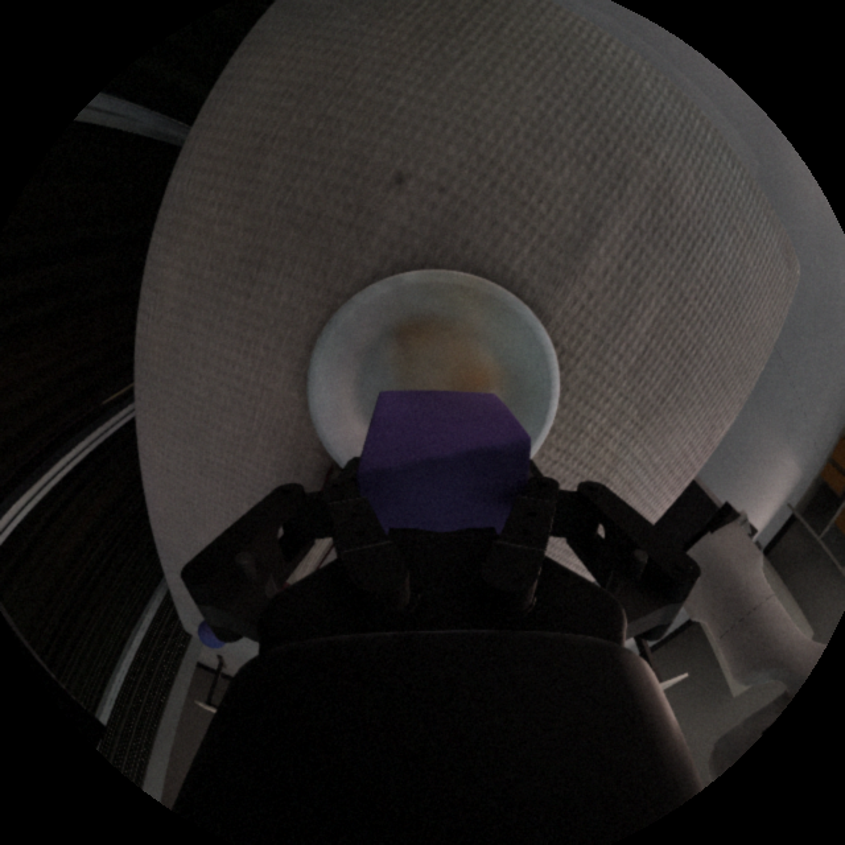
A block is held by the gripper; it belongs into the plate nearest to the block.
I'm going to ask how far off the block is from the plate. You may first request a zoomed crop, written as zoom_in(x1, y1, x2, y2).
zoom_in(250, 210, 680, 640)
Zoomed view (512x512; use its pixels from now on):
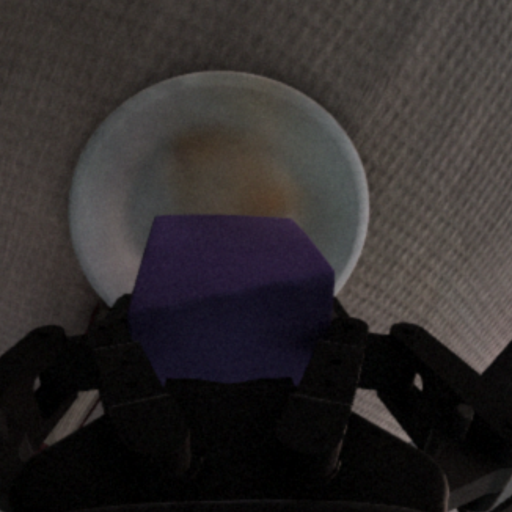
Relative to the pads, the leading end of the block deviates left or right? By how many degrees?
left, 1 degree
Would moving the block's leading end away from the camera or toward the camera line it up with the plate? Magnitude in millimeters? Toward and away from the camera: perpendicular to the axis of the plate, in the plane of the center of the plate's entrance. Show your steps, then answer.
Leading end at (221, 276), plate at (216, 233)
Gap along the axis ≈ 28.7 mm
Pushed straight in, it lands at (219, 249)
Its miss has a component of 16.2 px away from the camera
Scale that way ≈ 1.6 px/mm
Offset = 16.2 / 1.6 = 10.1 mm
=> toward, 10.1 mm
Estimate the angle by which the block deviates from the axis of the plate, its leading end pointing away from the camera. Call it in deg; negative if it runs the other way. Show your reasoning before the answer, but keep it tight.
If it were straight, the block would be seen about 32° from end-on
It's seen about 35° from end-on
Its back end leans 35 - 32 = 3° away from the camera, so its leading end points toward the camera
=> -3
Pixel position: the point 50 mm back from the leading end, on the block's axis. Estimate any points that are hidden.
(224, 349)
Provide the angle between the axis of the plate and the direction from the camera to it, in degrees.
25 degrees
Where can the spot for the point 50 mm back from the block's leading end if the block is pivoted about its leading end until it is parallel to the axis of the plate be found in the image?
(225, 344)
